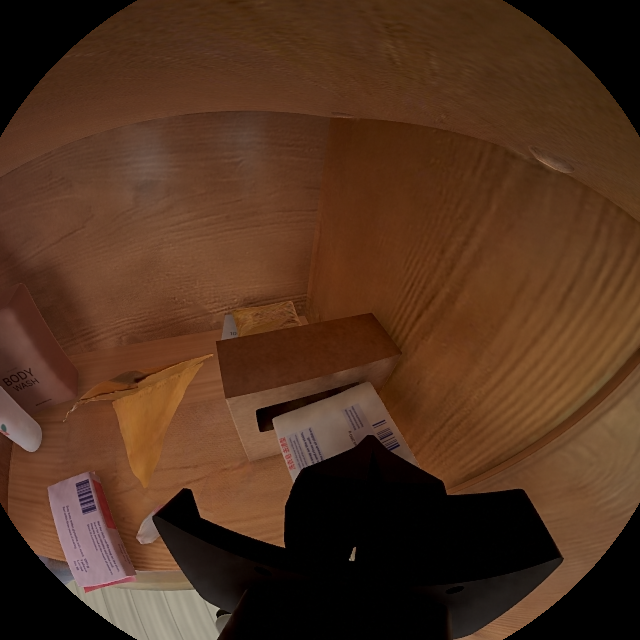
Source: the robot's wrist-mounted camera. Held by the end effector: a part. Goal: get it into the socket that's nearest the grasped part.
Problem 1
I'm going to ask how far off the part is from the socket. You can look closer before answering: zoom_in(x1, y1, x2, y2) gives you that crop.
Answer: zoom_in(210, 310, 410, 510)
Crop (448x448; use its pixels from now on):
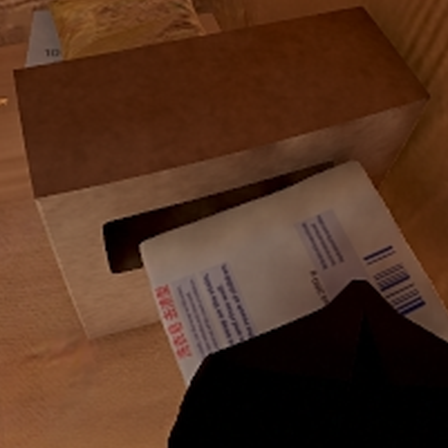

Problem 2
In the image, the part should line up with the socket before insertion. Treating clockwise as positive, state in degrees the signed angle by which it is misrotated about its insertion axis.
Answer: -13°

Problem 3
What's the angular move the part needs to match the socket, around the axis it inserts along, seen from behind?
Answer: 13 degrees clockwise

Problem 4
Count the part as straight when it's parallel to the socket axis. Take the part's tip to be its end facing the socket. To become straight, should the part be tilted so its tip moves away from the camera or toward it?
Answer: It should be tilted so its tip moves toward the camera.

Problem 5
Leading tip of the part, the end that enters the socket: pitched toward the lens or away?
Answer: Away

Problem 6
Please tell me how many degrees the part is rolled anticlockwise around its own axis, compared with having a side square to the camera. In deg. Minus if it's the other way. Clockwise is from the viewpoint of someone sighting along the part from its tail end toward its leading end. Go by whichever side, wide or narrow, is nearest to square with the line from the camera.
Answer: -5

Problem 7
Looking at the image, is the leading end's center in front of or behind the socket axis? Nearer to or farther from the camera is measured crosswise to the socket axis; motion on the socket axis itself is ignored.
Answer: Behind

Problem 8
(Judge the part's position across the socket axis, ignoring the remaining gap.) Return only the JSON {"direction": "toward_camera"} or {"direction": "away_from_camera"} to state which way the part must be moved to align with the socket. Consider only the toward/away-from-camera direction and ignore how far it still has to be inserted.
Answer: {"direction": "toward_camera"}
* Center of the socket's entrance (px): [219, 222]
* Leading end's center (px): [252, 223]
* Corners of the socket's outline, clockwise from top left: [100, 222], [337, 157], [309, 218], [110, 276]
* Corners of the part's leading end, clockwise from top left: [136, 239], [353, 153], [347, 206], [163, 279]
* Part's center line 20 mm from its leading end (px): [277, 276]
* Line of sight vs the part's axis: 66°
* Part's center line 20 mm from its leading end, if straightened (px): [277, 276]
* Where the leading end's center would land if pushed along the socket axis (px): [249, 215]
